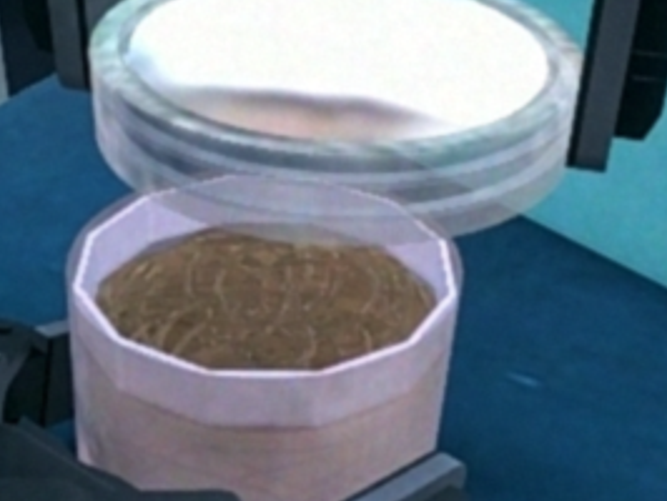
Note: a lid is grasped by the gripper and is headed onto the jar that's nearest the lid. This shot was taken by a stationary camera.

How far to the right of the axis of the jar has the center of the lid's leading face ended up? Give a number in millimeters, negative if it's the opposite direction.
+11

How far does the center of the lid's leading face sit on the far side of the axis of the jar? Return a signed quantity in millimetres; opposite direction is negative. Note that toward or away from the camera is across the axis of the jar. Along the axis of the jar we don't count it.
-7

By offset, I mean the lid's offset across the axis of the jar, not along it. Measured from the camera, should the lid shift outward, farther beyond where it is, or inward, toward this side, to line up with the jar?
Outward
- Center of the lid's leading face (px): [336, 121]
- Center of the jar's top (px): [272, 264]
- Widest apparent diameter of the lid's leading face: 474 px
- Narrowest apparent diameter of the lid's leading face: 214 px
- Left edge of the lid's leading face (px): [98, 113]
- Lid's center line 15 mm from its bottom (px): [339, 40]
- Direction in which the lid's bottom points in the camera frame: [-0.05, 0.79, 0.61]
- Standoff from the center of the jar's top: 34 mm
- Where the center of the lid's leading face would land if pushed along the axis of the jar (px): [329, 284]
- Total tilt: 1°
